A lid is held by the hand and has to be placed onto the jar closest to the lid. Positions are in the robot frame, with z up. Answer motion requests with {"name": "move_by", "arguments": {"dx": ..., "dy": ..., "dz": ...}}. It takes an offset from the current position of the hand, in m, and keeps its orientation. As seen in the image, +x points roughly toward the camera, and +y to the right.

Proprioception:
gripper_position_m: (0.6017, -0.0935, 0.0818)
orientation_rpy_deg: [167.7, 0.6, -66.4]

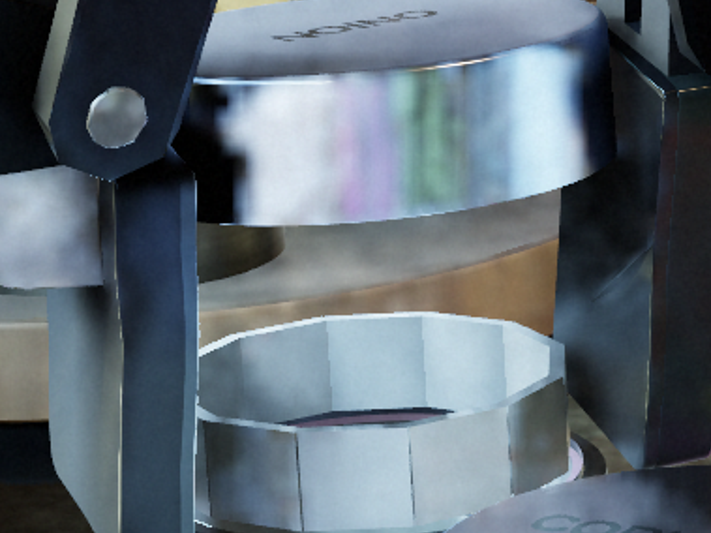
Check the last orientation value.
[167.7, 0.6, -66.4]

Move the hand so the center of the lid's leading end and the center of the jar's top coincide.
{"name": "move_by", "arguments": {"dx": -0.0091, "dy": -0.0024, "dz": -0.0207}}

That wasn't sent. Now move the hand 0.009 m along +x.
{"name": "move_by", "arguments": {"dx": 0.0090, "dy": 0.0000, "dz": 0.0000}}
